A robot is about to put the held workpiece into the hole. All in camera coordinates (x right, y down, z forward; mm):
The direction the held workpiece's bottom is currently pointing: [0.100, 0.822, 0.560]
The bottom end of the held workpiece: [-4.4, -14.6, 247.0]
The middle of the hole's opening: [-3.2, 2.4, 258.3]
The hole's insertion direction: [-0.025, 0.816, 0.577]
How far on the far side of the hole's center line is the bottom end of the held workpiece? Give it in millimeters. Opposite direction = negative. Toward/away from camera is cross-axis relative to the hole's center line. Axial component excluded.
+0.6

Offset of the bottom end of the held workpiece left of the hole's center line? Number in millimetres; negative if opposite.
+1.6

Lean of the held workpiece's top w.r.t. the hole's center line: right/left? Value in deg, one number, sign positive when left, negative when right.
+7.2

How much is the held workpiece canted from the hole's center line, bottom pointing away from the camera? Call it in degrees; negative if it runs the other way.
-1.0
